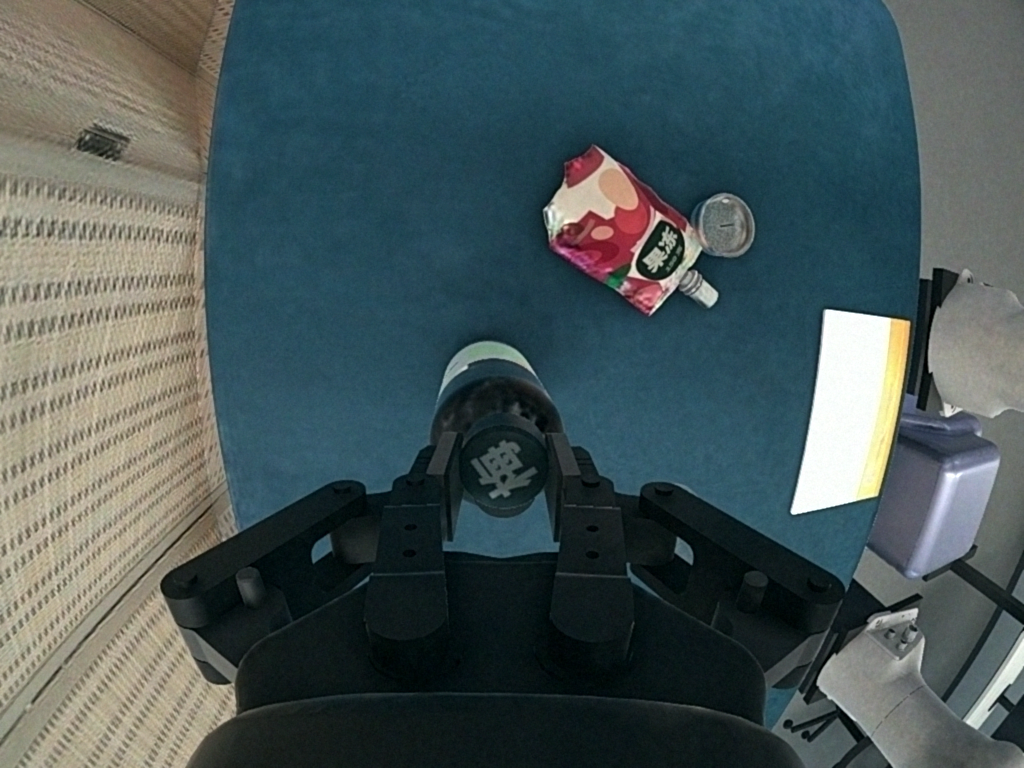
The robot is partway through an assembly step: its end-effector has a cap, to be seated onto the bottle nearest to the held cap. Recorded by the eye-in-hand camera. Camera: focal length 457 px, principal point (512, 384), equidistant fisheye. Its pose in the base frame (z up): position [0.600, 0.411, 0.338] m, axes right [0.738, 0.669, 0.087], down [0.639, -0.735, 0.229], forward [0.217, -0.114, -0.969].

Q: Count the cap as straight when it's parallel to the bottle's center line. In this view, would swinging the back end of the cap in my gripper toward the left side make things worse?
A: Yes

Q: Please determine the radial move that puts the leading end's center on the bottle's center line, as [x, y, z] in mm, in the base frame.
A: [11.4, -12.0, 0.0]

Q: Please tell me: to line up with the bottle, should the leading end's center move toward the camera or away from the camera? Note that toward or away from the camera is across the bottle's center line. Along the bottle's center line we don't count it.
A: Away

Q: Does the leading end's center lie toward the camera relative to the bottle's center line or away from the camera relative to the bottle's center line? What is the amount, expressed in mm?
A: Toward, 16 mm

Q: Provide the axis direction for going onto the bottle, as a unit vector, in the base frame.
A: [0.00, 0.00, -1.00]
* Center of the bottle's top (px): (504, 490)
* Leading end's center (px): (504, 452)
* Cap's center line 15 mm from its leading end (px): (503, 470)
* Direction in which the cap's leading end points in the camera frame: [0.00, -0.25, 0.97]
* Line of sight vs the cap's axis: 23 degrees
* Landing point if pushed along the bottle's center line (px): (503, 449)
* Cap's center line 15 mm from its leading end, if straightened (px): (507, 469)
